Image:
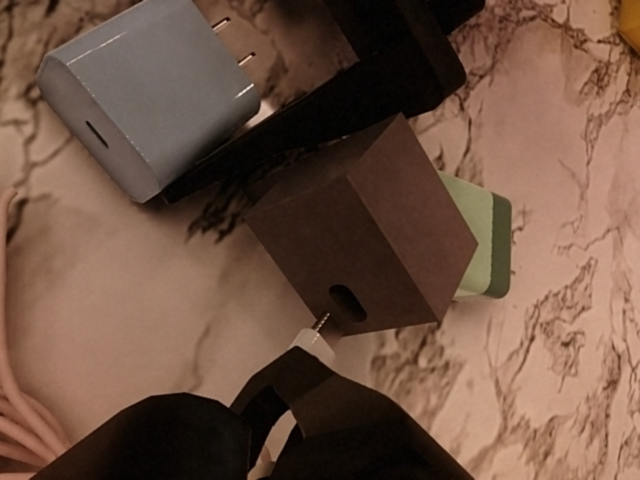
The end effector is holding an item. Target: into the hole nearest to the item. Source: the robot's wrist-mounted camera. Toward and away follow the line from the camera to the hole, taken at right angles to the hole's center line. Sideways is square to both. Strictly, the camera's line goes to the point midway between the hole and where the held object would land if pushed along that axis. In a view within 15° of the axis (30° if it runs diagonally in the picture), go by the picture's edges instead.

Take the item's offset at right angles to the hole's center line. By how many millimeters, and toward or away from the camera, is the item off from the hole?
7.6 mm away from the camera.
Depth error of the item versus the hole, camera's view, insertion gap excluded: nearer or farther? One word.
farther
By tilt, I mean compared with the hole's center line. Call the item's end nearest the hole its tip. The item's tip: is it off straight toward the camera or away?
Toward, by 5°.
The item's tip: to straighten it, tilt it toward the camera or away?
Away, by 5°.
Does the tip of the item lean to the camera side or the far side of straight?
It leans to the camera side, by 5°.
